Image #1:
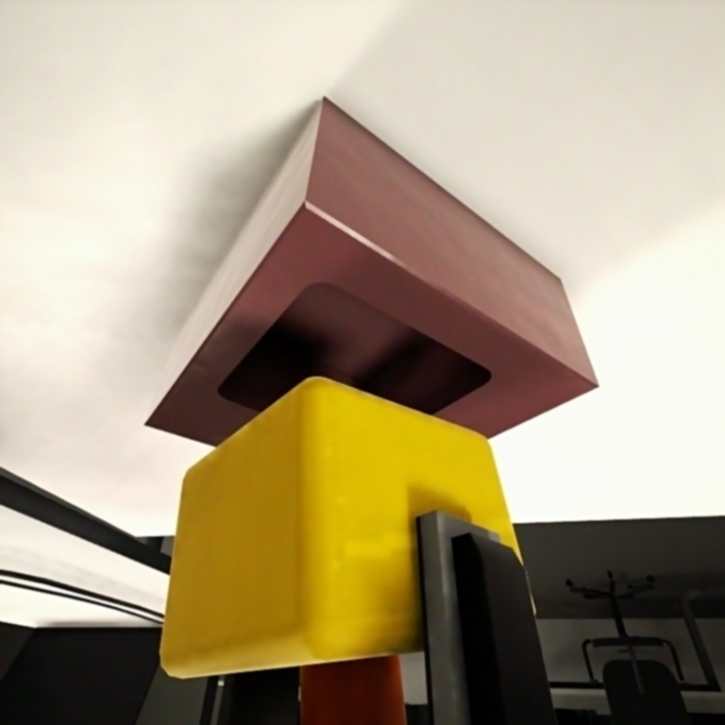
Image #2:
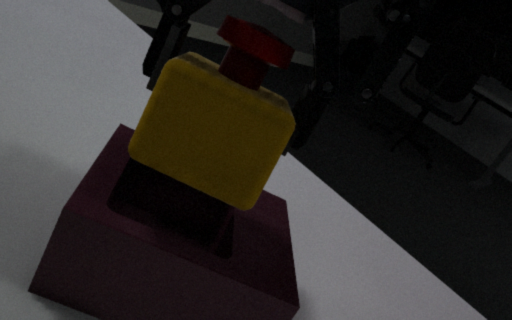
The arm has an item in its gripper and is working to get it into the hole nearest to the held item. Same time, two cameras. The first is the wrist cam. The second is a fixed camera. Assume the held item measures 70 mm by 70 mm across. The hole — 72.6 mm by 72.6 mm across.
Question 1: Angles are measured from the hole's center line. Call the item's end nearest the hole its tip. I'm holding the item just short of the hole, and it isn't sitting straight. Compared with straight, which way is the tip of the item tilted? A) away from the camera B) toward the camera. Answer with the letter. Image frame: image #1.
B

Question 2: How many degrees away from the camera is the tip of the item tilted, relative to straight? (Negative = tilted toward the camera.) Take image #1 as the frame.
-4°

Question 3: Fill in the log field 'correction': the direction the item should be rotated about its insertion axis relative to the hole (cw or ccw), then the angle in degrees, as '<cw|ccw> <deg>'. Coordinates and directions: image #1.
ccw 5

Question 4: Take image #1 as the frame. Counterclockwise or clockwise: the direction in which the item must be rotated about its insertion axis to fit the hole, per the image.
counterclockwise

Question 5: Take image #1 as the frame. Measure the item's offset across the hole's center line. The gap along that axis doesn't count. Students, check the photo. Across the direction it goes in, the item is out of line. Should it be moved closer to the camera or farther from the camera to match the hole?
Farther

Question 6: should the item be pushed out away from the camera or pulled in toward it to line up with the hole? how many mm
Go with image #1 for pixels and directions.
pushed out away from the camera, 3.2 mm

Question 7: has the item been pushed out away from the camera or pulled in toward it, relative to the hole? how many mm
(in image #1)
pulled in toward the camera, 3.2 mm

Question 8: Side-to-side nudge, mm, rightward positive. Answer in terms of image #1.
3.2 mm

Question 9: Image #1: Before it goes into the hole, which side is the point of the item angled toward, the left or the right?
It's angled toward the left.
